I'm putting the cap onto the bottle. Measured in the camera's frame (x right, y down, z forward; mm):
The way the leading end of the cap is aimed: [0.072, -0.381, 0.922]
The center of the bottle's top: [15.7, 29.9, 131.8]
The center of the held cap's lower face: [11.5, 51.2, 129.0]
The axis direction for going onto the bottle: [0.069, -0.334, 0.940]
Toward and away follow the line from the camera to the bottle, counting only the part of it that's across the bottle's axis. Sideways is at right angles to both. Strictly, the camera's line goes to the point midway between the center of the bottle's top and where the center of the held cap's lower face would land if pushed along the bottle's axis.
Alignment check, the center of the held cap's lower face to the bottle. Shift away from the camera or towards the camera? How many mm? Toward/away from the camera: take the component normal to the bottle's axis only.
18.9 mm towards

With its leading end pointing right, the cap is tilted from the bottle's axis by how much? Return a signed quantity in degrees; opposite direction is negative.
0.4

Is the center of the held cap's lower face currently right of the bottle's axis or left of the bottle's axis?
left

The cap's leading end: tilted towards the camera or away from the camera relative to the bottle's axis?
towards
